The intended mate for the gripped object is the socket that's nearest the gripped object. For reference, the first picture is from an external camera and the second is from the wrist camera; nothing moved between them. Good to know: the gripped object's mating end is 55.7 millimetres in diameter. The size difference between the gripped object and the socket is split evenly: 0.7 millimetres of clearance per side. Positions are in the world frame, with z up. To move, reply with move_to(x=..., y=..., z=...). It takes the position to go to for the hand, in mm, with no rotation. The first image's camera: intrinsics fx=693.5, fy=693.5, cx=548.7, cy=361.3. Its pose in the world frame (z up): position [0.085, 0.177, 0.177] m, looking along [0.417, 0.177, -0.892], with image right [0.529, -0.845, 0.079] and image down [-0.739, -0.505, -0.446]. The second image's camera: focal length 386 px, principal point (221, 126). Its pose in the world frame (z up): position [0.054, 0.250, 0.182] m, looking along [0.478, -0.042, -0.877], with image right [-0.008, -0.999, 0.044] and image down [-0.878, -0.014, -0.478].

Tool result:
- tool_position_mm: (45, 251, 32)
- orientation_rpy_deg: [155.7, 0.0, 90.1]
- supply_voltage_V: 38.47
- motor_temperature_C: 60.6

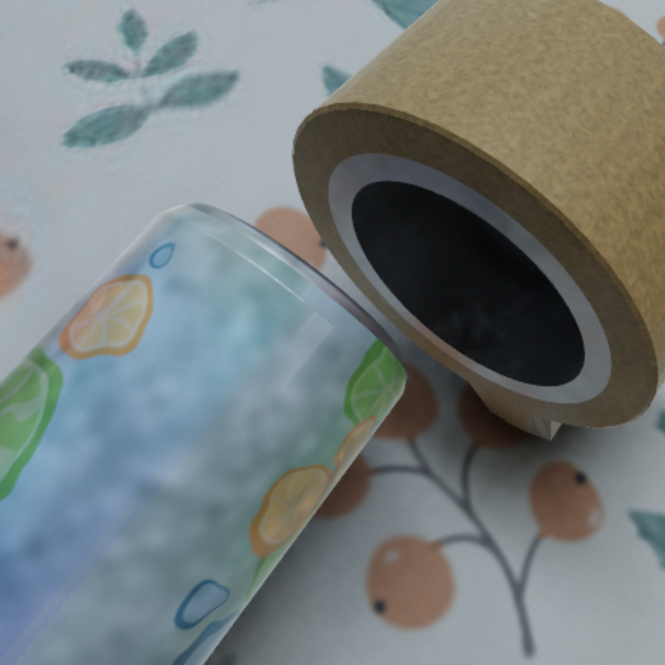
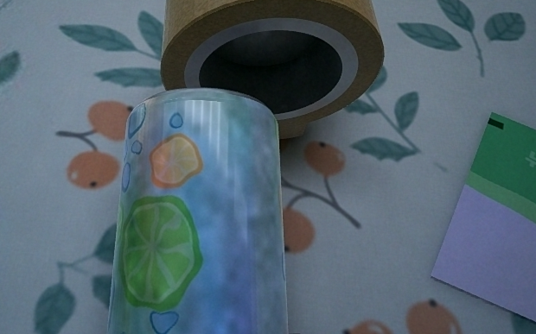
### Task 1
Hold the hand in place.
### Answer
move_to(x=45, y=251, z=32)

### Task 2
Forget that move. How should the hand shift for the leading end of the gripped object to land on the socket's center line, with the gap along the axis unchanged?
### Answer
move_to(x=45, y=225, z=31)
